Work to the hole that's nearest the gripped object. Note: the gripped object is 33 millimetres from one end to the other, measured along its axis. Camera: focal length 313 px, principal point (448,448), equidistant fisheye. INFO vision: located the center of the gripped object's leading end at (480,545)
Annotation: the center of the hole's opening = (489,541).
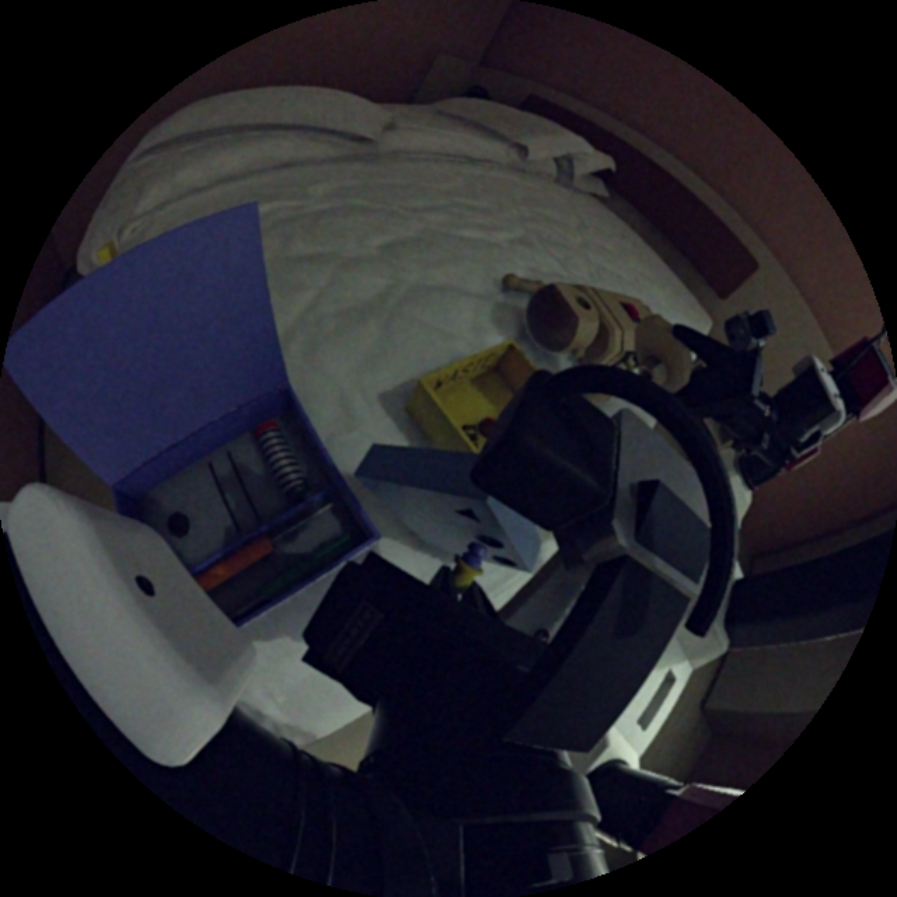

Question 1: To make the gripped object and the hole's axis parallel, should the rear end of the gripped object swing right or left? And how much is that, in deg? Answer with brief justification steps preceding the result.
Leading end at (480,545)
20 mm back along its center line: (463,572)
If it were straight, that would be at (467,575)
The difference has a component of 5.0 px left
At about 1.68 px/mm, that's 5.0 / 1.68 = 3.0 mm
Its rear end leans asin(3.0 / 20) = 9° that way, so its leading end points right
So: Right, 9°
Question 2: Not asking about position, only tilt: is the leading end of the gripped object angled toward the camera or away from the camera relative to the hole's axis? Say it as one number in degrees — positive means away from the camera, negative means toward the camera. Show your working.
If it were straight, the gripped object would be seen about 75° from end-on
It's seen about 99° from end-on
Its rear end leans 99 - 75 = 24° away from the camera, so its leading end points toward the camera
So: -24
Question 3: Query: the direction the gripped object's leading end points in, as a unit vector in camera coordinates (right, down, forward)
[0.49, -0.87, 0.06]
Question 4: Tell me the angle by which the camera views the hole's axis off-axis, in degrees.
74°
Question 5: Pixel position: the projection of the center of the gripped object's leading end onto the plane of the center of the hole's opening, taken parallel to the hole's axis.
(484,536)
